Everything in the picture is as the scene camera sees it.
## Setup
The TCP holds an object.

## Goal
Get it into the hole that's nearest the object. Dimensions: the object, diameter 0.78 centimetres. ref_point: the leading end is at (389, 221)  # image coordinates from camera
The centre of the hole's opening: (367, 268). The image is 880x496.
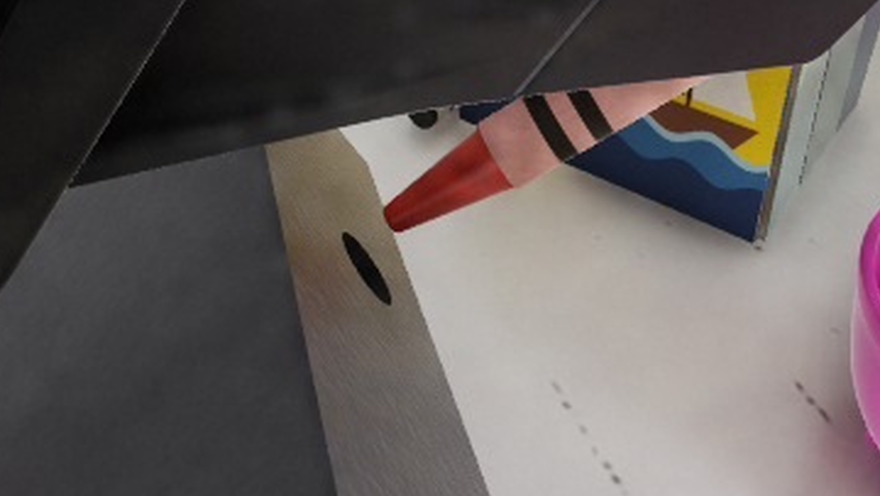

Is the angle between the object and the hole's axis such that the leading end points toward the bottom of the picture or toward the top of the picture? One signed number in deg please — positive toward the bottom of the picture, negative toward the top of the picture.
-3

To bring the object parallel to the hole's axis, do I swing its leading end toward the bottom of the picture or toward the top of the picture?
down

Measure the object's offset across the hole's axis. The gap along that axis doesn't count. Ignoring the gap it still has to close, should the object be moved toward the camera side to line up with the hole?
No

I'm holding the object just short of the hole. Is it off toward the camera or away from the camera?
It's off toward the camera.

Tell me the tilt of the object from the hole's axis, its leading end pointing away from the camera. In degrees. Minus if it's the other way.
5

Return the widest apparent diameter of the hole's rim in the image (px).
87 px

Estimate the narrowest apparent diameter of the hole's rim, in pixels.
19 px

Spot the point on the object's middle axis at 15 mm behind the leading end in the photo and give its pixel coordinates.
(512, 147)

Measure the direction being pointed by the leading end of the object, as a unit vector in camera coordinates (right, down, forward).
[-0.84, 0.52, 0.16]

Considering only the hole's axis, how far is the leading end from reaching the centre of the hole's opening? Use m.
0.0052 m

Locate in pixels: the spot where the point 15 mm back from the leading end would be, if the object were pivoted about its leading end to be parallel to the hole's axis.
(509, 140)

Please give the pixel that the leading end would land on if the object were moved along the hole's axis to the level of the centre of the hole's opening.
(347, 248)
